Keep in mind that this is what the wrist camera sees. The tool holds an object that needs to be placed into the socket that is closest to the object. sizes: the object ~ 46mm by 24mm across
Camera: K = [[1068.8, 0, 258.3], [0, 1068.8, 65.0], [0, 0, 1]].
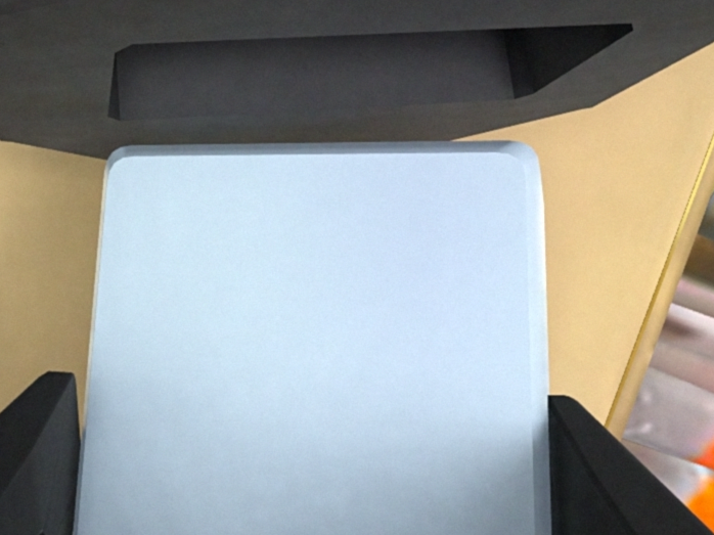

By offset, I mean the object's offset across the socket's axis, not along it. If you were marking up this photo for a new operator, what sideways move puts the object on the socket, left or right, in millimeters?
Right, 3.7 mm

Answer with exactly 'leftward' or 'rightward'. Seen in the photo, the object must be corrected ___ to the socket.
rightward

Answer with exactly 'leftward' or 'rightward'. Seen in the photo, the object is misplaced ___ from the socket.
leftward

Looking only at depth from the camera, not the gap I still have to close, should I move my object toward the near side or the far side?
Toward the near side.

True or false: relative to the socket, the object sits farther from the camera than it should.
True

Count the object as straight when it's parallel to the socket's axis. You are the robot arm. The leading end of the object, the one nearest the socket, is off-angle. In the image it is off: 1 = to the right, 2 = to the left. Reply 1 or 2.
1

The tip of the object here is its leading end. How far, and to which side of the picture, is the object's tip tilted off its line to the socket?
8° to the right

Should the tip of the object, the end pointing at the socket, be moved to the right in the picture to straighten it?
No
